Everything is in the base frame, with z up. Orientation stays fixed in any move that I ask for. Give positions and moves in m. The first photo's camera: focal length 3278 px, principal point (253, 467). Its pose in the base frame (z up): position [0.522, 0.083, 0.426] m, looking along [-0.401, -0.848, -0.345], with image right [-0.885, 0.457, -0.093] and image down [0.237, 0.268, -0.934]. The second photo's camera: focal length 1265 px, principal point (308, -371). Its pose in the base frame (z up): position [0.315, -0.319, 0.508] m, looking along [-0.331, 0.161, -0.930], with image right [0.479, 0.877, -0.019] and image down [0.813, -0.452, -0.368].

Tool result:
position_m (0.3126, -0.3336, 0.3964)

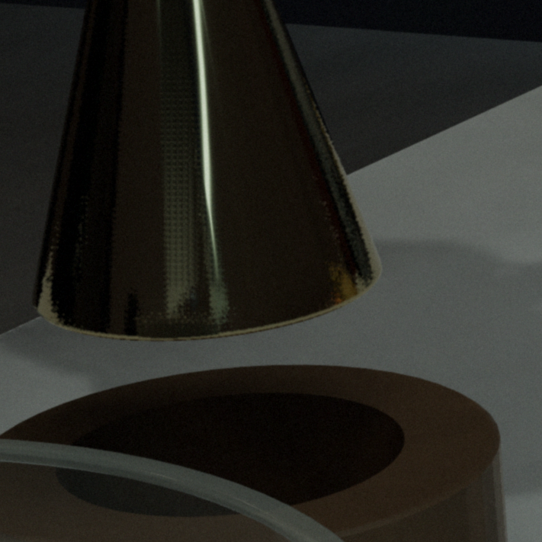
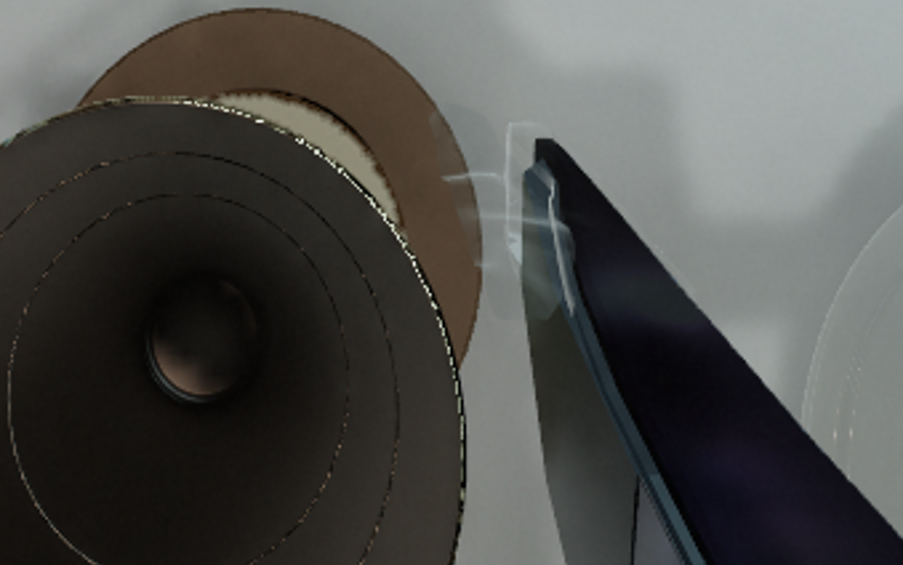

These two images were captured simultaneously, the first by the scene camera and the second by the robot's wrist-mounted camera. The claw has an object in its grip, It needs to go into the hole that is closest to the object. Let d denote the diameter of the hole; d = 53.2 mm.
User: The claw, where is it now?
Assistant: (0.3126, -0.3336, 0.3964)
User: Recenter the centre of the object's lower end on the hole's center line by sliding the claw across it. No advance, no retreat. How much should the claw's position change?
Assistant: (-0.0009, 0.0001, 0.0000)
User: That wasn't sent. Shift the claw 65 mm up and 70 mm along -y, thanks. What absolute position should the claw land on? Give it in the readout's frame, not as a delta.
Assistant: (0.3126, -0.4036, 0.4614)
